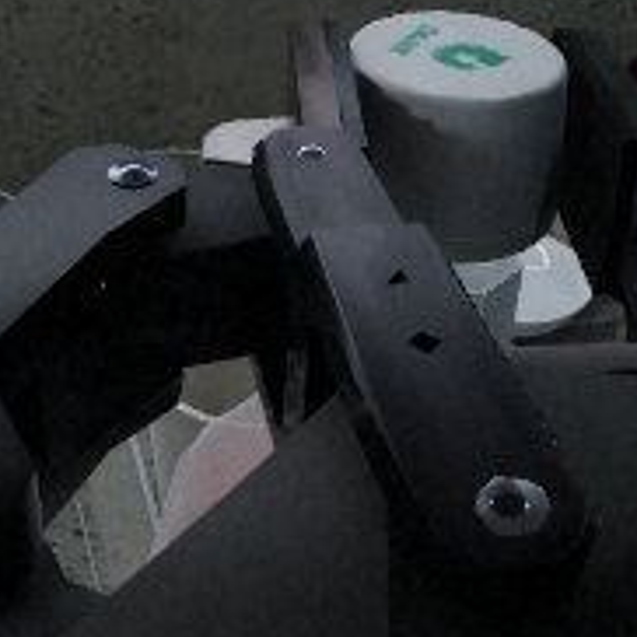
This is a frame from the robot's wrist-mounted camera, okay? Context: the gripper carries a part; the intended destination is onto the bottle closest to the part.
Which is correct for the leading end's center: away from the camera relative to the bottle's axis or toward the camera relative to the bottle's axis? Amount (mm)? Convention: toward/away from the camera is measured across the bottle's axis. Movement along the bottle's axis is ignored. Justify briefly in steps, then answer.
Leading end at (441, 200), bottle at (438, 248)
Gap along the axis ≈ 15.6 mm
Pushed straight on, it lands at (430, 291)
Its miss has a component of 43.4 px toward the camera
Scale that way ≈ 3.59 px/mm
Offset = 43.4 / 3.59 = 12.1 mm
Final answer: Toward, 12.1 mm
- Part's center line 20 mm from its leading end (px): (455, 73)
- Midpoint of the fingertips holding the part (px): (440, 86)
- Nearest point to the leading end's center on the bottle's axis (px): (449, 161)
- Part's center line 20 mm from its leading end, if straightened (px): (455, 72)
